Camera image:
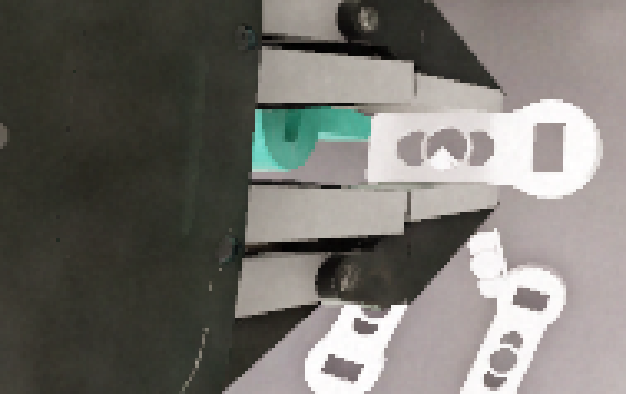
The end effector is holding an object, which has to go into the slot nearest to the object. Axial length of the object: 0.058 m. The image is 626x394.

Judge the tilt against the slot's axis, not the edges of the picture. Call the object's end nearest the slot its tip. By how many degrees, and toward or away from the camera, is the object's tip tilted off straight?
13.0 degrees, away from the camera.
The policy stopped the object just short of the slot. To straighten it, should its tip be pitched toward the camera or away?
Its tip should be pitched toward the camera.
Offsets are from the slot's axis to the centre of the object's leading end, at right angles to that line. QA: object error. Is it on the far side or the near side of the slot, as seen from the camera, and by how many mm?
Near side, 2.8 mm
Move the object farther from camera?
Yes
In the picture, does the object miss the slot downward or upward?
It misses downward in the picture.
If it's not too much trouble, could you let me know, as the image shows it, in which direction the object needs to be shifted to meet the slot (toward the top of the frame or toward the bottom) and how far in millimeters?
Toward the top of the frame, 11.1 mm
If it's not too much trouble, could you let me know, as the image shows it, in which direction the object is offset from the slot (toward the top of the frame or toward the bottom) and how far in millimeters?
Toward the bottom of the frame, 11.1 mm
